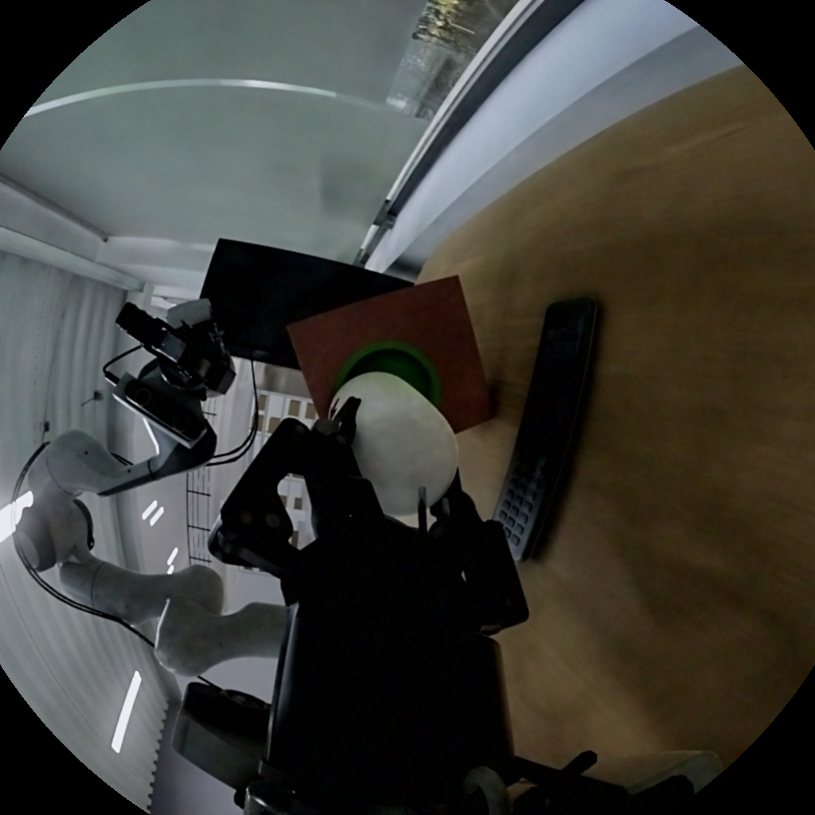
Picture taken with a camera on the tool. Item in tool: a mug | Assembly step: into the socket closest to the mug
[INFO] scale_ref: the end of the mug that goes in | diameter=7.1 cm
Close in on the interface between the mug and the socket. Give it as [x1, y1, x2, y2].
[250, 240, 500, 490]
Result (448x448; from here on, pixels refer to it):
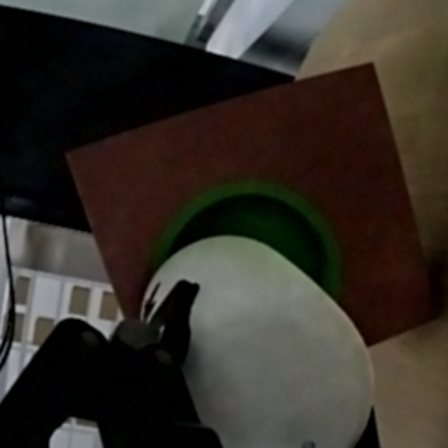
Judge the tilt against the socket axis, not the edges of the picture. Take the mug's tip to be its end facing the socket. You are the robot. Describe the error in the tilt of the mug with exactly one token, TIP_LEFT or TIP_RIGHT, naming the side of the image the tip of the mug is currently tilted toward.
TIP_RIGHT
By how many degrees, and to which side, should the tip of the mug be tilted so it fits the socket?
2° to the left
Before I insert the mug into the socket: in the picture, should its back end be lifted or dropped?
Lifted
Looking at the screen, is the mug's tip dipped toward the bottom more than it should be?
No
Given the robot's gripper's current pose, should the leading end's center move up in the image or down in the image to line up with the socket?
Up
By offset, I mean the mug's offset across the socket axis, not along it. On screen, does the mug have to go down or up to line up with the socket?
Up
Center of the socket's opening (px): [249, 279]
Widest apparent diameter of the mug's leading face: 166 px
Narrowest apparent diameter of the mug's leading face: 157 px
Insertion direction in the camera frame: [-0.27, -0.21, 0.94]
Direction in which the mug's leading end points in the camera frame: [-0.23, -0.25, 0.94]
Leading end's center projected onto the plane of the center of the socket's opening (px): [223, 316]
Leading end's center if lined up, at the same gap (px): [251, 281]
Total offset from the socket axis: 19.1 mm
